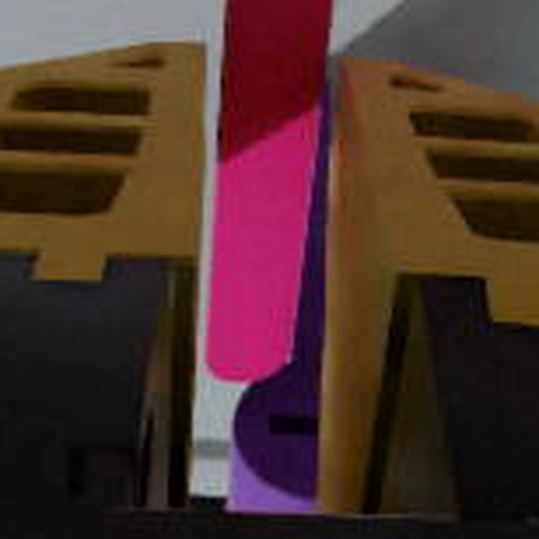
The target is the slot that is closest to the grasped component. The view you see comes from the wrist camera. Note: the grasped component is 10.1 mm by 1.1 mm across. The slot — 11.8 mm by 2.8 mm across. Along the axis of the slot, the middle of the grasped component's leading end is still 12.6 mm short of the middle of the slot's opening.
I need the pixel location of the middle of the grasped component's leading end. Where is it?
x=245, y=379
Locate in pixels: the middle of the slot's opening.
x=317, y=426
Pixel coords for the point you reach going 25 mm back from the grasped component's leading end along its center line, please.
x=259, y=225
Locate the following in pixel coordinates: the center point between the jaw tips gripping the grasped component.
x=270, y=115
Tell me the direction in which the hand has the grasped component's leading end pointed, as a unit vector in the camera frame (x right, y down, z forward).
[-0.08, 0.80, 0.59]
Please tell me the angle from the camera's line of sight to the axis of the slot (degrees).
36
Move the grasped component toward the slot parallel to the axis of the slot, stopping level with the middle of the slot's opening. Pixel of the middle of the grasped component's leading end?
x=240, y=444
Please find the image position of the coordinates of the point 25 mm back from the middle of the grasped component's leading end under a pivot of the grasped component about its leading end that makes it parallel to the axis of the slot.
x=256, y=230
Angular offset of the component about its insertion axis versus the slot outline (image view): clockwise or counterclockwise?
counterclockwise
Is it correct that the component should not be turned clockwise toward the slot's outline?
No
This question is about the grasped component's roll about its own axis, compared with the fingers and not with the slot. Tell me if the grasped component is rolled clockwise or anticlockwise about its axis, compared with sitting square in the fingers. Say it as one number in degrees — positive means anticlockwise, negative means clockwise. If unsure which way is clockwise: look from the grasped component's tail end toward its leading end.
12
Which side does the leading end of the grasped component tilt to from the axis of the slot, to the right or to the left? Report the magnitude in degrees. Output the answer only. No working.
1° left
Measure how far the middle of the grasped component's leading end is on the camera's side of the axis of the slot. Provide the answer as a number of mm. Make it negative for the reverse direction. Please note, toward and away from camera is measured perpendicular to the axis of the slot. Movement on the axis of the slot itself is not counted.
4
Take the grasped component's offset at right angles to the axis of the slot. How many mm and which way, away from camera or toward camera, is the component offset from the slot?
4 mm toward the camera.
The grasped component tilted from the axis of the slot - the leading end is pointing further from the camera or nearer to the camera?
Nearer
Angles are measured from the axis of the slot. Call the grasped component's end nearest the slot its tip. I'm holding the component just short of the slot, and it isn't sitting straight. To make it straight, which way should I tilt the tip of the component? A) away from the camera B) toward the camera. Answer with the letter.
A
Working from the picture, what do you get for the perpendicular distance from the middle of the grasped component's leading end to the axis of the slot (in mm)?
10
